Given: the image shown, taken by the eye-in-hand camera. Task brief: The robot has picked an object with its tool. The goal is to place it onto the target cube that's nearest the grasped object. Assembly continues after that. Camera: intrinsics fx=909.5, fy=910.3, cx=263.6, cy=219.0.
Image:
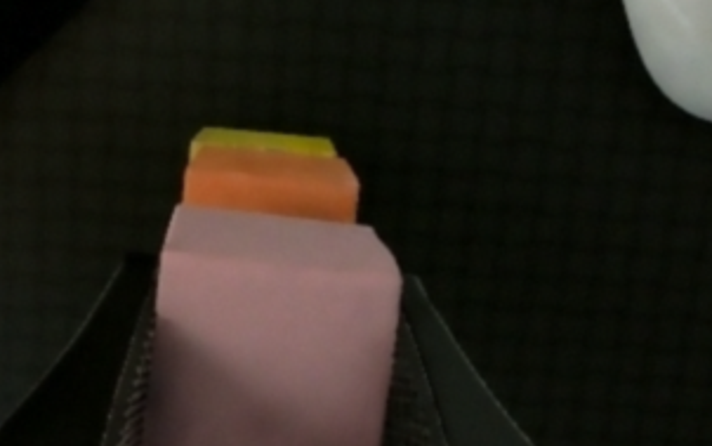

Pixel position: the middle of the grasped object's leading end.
[262, 308]

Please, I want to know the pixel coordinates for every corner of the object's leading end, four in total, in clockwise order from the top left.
[175, 202], [372, 225], [344, 408], [154, 389]

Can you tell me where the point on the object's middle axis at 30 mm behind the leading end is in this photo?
[269, 371]

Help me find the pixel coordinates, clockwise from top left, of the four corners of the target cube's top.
[184, 166], [360, 182], [341, 350], [172, 334]

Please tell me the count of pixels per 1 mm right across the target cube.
5.0

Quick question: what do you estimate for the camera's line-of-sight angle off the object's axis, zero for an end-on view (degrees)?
17°

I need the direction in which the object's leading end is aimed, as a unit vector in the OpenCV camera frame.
[-0.04, -0.20, 0.98]

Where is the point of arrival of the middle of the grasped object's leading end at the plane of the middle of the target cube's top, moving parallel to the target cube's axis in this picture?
[265, 274]

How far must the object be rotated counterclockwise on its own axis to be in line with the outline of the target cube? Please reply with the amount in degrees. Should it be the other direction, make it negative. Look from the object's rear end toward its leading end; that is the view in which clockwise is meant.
2

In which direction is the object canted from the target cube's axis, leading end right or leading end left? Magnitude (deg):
left, 4°

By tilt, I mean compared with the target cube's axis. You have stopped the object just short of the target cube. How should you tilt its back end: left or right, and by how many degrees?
Left, 4°

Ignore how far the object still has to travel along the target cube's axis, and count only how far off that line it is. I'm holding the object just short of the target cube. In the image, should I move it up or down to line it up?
up

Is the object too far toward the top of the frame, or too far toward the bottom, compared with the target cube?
Too far toward the bottom

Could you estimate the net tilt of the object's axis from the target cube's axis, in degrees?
4°
